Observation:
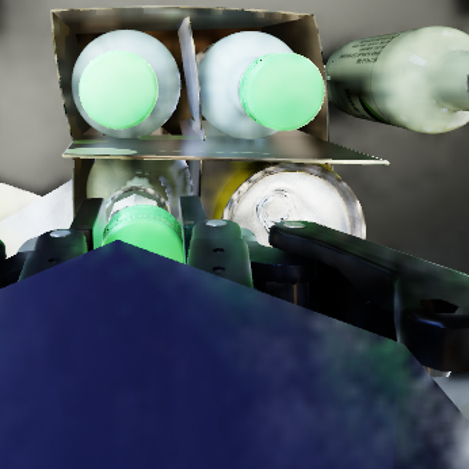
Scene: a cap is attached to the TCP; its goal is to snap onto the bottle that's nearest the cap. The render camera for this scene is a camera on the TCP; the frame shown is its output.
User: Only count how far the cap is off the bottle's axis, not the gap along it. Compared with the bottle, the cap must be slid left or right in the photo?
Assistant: Left
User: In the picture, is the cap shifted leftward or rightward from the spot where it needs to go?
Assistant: It's shifted rightward.
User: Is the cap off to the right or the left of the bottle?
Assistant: It's off to the right.
